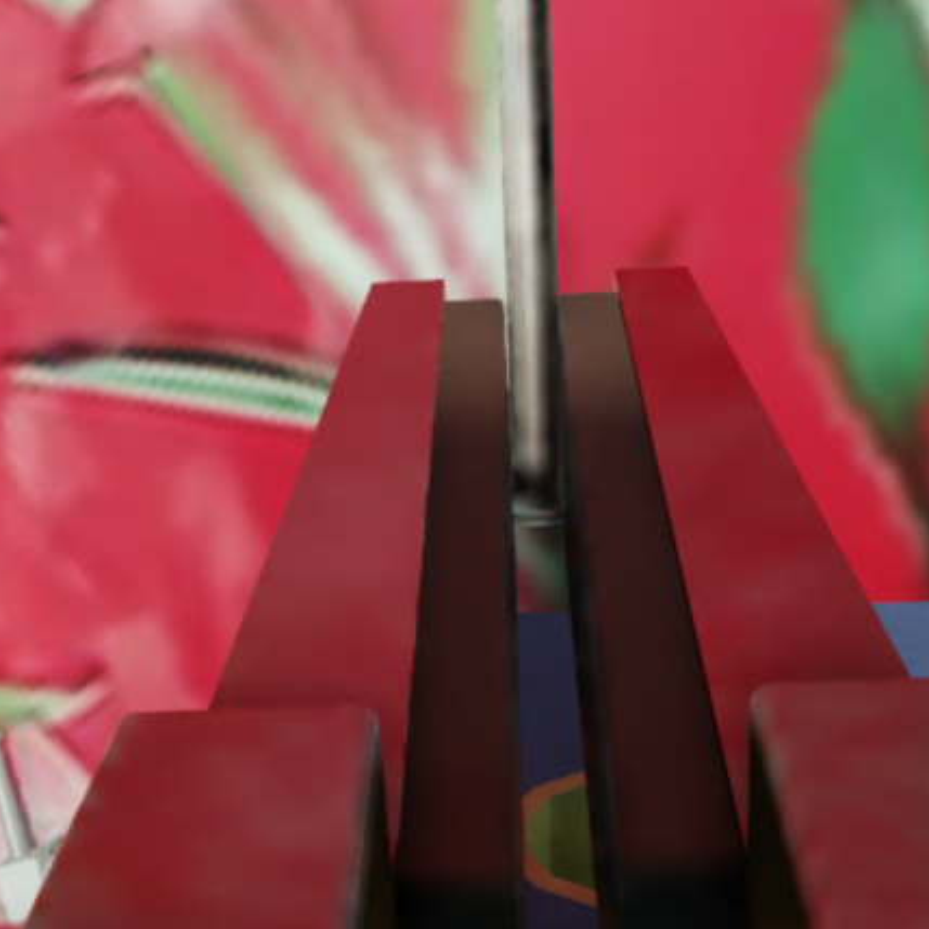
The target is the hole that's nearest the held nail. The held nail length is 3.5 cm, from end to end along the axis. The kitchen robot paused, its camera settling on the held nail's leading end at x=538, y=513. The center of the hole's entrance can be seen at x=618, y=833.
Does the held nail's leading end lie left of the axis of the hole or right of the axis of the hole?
left
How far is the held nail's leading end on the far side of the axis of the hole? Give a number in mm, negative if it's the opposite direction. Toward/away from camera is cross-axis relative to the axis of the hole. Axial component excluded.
1.4
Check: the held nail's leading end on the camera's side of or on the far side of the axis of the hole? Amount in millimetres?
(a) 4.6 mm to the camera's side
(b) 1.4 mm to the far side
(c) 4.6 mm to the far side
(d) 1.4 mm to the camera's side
b
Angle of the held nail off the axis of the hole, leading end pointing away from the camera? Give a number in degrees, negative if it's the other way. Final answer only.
-7
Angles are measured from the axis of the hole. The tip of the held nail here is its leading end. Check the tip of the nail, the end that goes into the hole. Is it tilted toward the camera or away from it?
Toward the camera
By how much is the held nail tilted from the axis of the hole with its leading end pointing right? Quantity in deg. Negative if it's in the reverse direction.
0
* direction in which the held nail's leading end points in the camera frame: [0.04, 0.97, 0.24]
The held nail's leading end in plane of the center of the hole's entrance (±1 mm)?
no
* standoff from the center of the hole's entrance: 18.6 mm
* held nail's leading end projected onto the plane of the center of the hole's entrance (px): x=547, y=818
